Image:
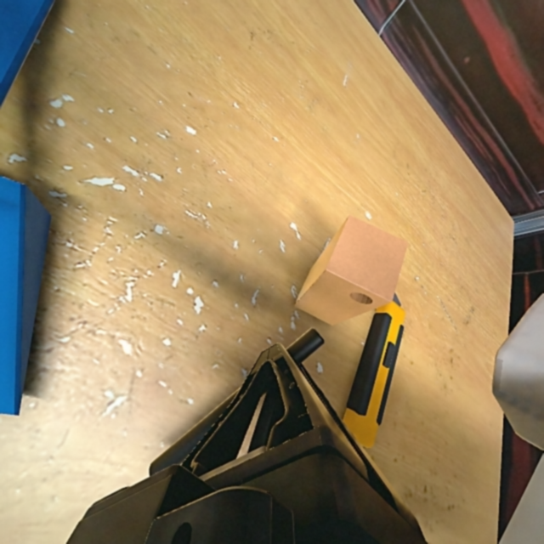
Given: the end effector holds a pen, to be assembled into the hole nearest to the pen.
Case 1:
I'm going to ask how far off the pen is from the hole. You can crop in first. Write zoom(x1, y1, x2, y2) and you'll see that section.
zoom(260, 250, 410, 400)
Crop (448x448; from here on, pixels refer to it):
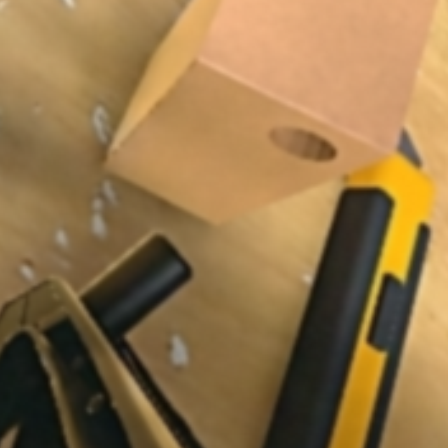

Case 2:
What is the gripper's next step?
Tilt the pen's tail end 28° to the right and 11° toward the viewer, pivoting on its leading end. Shift the pen 14 mm to the right and 3 mm toward the viewer. Then slide it straight in.

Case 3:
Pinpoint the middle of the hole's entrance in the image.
[301, 144]

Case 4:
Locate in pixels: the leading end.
[177, 251]

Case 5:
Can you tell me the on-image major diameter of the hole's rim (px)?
72 px

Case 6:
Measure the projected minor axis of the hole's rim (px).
27 px

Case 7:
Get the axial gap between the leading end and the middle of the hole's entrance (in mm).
28 mm

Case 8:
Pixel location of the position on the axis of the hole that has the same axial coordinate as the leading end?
[255, 280]

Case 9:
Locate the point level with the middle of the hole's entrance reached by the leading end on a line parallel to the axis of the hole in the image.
[227, 124]
